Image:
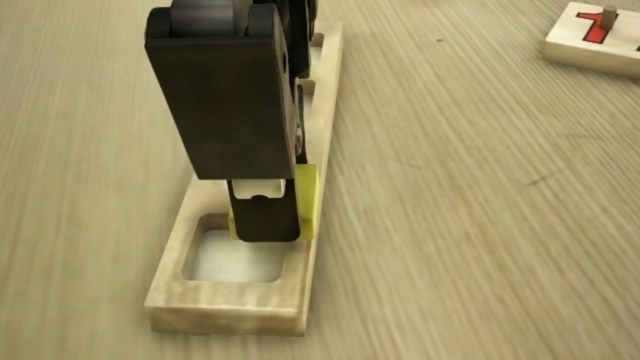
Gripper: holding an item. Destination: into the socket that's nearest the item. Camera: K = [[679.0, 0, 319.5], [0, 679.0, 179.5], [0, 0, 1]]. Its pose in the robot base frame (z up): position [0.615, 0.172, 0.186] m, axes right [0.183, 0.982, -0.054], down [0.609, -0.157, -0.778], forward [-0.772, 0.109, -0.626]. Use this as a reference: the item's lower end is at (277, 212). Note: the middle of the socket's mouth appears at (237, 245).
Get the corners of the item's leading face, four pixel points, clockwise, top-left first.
(244, 186), (319, 185), (314, 241), (231, 241)
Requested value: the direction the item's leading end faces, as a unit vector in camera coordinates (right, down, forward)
[0.06, 0.80, 0.60]
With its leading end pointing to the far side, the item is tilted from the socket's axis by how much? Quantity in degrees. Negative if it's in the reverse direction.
-2
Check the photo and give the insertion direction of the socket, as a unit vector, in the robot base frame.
[0.00, 0.00, -1.00]
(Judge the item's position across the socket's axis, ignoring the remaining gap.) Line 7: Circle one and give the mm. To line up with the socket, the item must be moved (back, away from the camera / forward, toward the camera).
Forward, toward the camera, 5.9 mm
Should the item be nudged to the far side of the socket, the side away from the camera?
No
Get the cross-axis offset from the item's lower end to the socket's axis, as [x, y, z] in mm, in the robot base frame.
[5.7, -16.3, 0.0]
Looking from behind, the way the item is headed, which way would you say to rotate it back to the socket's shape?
Clockwise.
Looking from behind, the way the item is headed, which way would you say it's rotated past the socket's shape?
Counterclockwise.
